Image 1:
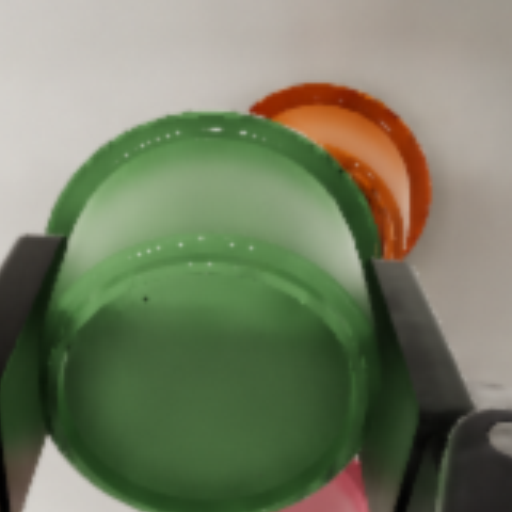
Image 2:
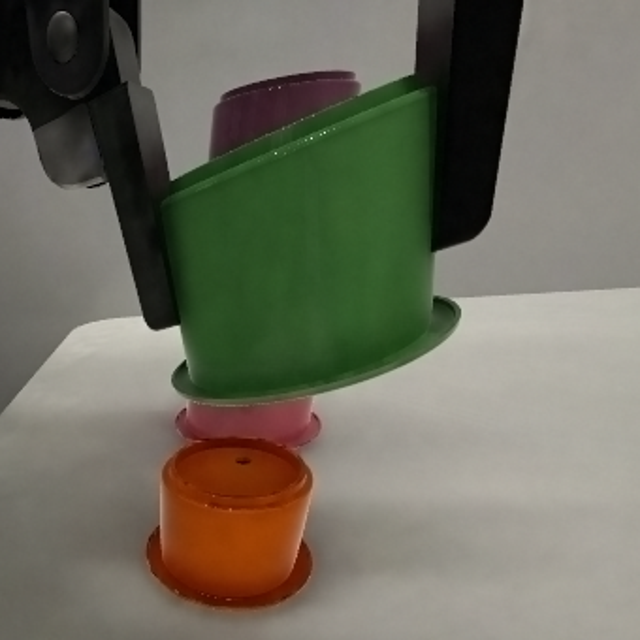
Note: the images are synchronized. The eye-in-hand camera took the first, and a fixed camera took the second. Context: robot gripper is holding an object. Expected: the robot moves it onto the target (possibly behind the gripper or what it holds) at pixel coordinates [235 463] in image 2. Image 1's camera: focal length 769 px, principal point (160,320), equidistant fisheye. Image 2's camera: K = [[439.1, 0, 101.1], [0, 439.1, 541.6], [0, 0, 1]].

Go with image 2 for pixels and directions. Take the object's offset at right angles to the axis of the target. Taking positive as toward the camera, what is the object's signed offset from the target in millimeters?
+6.5 mm
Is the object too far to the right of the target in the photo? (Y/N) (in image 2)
Y
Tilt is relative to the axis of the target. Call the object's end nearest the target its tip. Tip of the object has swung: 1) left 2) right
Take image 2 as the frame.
2
